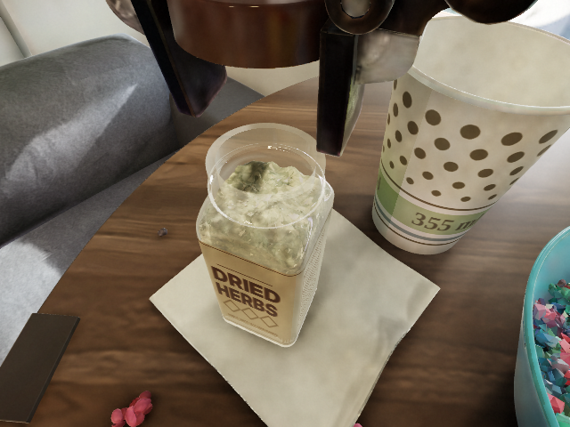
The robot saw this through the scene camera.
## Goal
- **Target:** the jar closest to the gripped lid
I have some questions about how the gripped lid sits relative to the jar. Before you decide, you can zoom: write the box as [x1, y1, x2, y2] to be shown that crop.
[120, 0, 420, 300]
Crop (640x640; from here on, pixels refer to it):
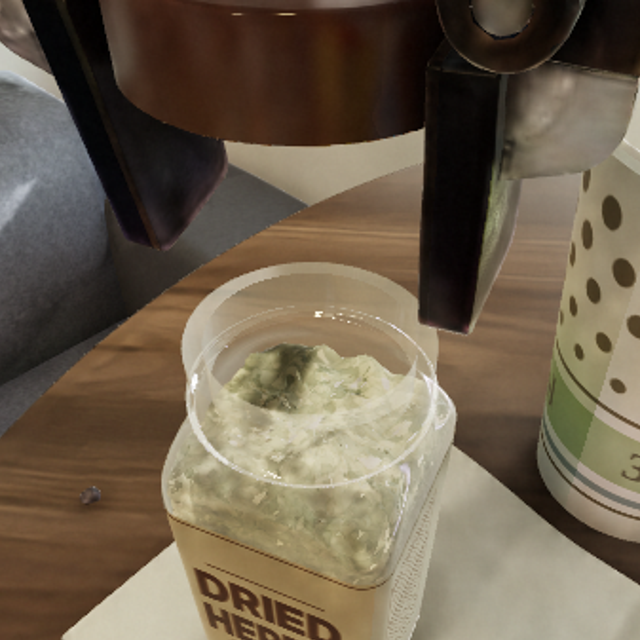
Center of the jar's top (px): (310, 336)
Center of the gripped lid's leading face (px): (303, 61)
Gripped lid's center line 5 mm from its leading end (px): (301, 15)
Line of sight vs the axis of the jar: 50°
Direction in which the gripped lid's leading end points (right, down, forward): [-0.02, 0.65, 0.76]
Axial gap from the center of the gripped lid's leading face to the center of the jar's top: 33.6 mm
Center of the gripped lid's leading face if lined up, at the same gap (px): (302, 103)
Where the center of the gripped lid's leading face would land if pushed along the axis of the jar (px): (310, 288)

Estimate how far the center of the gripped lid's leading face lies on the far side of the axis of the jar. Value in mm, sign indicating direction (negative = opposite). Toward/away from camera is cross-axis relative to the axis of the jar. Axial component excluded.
11.7
